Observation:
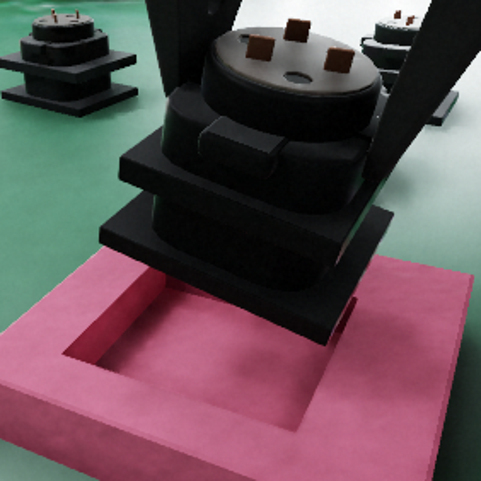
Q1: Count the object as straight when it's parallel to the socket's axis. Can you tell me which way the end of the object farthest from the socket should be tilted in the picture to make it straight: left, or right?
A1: Left
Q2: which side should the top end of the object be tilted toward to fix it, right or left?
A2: left
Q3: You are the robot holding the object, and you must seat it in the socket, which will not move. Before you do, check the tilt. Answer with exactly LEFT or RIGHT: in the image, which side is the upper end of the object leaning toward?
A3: RIGHT
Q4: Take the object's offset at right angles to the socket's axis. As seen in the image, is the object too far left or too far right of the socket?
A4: Too far right
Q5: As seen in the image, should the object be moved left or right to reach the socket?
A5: Left
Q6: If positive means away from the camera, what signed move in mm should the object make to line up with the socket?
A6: -6.0 mm
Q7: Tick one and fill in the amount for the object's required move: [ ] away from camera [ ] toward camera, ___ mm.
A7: Toward camera, 6.0 mm
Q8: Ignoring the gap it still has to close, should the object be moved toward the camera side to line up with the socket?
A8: Yes
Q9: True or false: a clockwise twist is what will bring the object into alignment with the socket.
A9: False
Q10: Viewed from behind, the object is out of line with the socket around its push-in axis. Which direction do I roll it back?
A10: Counterclockwise
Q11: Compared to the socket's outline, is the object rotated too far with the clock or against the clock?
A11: with
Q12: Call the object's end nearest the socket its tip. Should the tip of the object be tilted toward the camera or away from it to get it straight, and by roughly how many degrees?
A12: Toward the camera, 7°
